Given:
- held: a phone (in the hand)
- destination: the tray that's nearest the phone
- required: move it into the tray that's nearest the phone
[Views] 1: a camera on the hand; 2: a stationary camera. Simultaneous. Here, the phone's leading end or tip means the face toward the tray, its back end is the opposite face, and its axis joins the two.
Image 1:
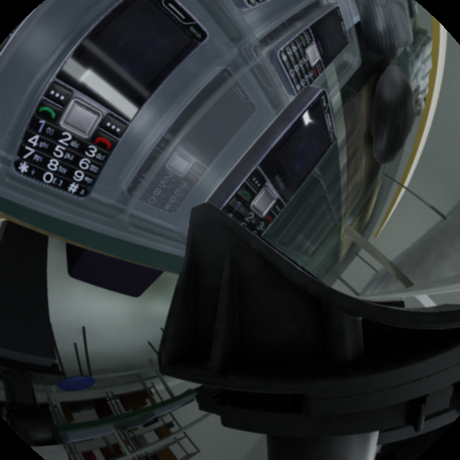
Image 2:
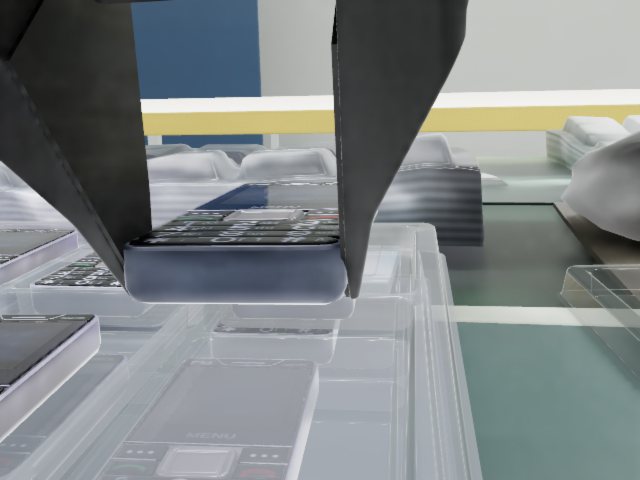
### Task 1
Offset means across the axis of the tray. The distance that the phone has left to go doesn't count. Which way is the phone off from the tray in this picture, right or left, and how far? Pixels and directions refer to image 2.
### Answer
Right, 2.9 mm

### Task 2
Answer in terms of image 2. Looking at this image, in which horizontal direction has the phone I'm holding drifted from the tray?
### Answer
To the right.

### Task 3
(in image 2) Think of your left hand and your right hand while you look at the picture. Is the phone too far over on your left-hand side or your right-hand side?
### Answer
It's too far over on the right-hand side.

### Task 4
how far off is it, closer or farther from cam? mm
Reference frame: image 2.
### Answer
farther, 12.5 mm
